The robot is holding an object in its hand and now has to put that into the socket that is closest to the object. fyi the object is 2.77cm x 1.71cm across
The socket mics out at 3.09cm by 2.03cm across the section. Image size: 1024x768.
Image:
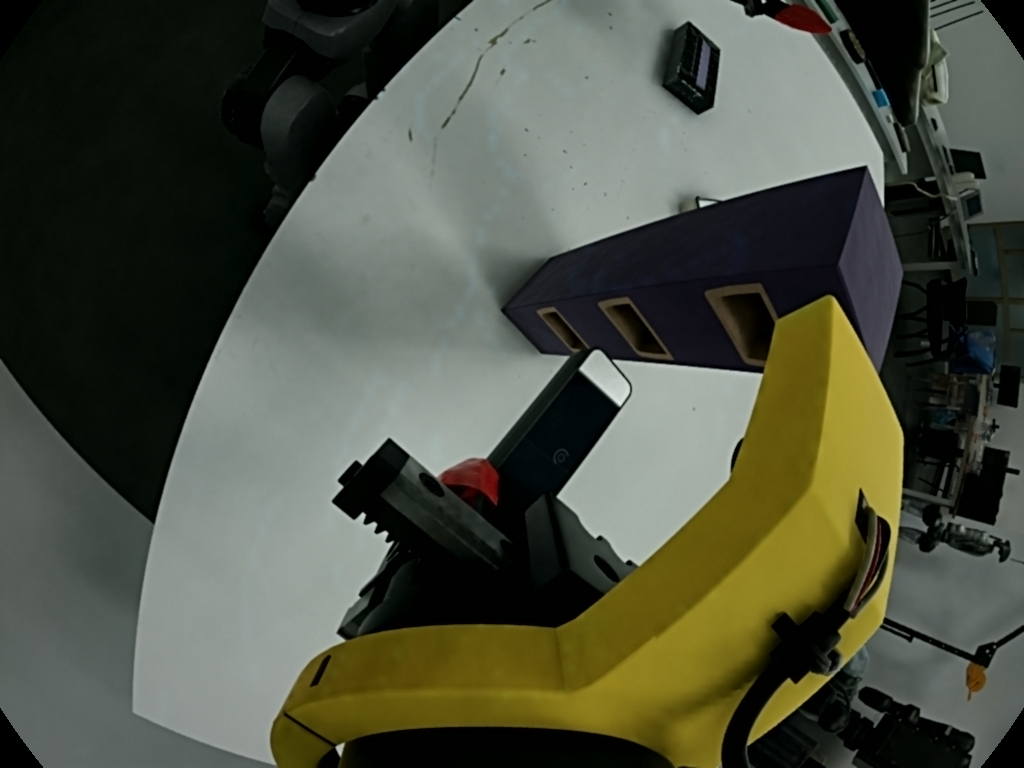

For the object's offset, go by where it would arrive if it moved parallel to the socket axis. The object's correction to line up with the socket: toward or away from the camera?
Away
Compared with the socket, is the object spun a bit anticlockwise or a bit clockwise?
anticlockwise
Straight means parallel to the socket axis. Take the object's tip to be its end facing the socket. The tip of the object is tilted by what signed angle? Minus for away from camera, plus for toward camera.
-5°
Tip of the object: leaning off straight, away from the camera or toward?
Away
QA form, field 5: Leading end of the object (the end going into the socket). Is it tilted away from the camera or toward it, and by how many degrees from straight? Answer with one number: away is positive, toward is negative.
5°
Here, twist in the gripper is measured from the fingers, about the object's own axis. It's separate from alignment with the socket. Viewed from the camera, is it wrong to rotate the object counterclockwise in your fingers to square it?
No
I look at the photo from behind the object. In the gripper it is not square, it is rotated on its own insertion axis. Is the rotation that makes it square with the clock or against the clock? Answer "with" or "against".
against
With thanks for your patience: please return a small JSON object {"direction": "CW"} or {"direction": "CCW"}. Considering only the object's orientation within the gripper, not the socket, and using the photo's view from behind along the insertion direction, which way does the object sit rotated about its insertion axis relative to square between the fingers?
{"direction": "CW"}
